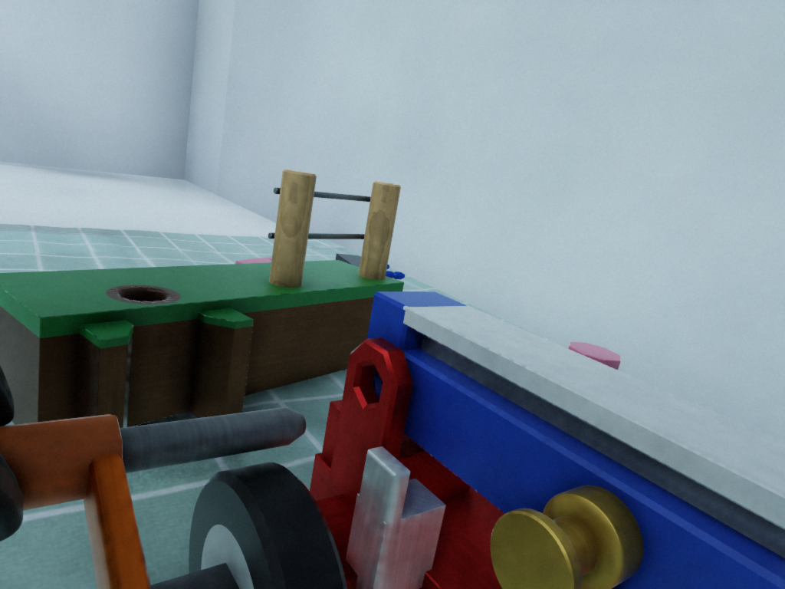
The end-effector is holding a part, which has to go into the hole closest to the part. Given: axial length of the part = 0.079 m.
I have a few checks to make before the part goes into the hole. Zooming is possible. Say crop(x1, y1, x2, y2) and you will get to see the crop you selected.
crop(130, 260, 430, 560)
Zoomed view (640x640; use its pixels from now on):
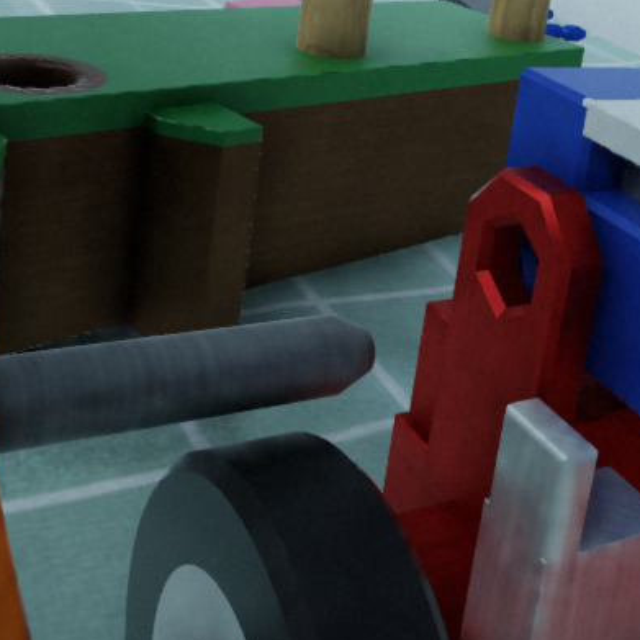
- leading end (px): (366, 349)
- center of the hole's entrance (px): (505, 266)
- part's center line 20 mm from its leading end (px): (173, 378)
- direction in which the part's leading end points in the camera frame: [0.78, 0.01, 0.62]
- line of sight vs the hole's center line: 55.9 degrees
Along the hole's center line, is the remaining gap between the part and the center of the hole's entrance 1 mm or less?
no
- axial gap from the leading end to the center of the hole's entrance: 13.1 mm
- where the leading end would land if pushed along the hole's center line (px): (473, 332)
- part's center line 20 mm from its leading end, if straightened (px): (171, 380)
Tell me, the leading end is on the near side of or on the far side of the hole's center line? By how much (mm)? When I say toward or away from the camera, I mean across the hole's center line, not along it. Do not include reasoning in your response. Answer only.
far side, 7.9 mm
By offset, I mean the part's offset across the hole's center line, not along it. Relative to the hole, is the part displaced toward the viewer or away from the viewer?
Away from the viewer
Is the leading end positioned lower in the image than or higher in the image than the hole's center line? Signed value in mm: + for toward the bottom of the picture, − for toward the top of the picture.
6.4
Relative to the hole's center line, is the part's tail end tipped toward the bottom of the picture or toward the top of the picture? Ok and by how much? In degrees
up, 0.5 degrees
